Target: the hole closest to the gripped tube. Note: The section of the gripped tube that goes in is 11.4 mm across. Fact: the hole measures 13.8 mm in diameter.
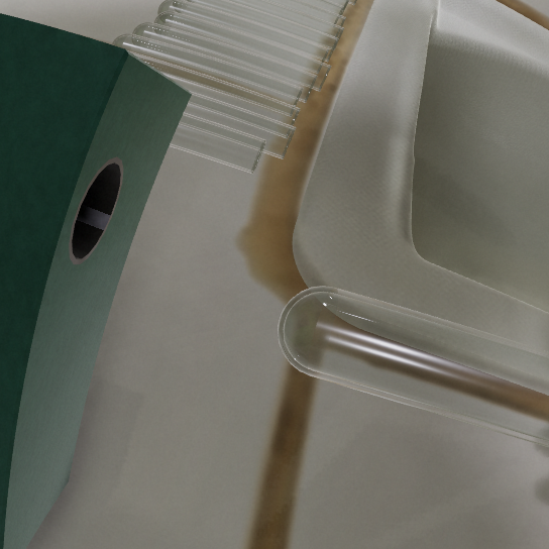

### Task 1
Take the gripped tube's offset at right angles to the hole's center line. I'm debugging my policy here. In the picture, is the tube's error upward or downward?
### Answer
Downward
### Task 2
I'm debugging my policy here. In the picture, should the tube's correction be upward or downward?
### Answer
Upward
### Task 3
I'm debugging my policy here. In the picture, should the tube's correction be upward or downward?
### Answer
Upward
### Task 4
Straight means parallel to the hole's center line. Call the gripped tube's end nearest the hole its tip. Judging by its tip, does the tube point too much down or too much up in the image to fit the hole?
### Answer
down
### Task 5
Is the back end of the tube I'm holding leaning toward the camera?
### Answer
Yes.
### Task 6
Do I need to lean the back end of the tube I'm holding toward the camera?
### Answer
No.
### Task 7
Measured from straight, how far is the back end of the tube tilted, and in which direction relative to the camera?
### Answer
18°, toward the camera
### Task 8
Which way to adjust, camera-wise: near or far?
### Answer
Far.
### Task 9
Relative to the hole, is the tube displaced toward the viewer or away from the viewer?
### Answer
Toward the viewer
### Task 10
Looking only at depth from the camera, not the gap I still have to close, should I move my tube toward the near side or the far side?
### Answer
Toward the far side.
